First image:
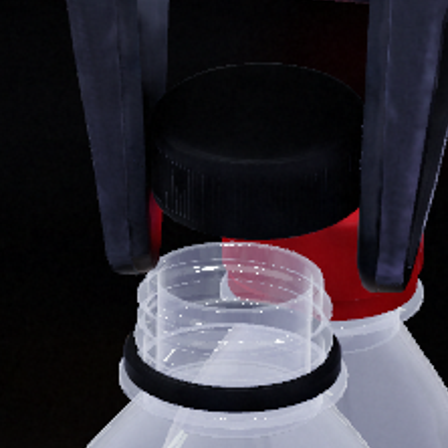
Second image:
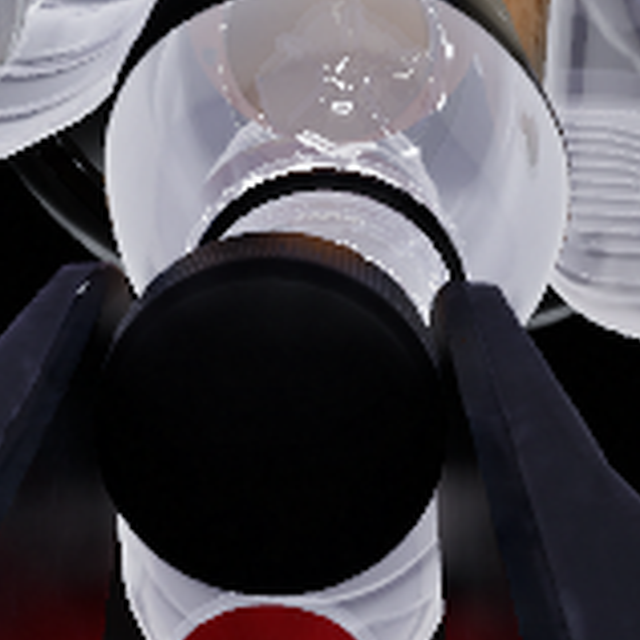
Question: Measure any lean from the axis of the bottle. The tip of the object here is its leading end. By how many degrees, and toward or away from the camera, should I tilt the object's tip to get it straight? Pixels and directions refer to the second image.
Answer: 8 degrees, toward the camera.

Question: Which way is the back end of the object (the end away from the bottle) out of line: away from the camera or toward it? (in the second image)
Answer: Toward it

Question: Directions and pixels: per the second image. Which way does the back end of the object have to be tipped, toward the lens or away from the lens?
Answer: Away from the lens

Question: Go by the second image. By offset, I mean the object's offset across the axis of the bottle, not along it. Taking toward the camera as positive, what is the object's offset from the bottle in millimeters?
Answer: 2.3 mm

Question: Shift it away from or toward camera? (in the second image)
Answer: Away

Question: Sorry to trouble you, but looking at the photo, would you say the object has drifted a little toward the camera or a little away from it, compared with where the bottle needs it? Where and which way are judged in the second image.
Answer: toward

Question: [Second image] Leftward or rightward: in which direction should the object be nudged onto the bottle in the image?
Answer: Rightward

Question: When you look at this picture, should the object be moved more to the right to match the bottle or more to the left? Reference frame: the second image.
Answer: right
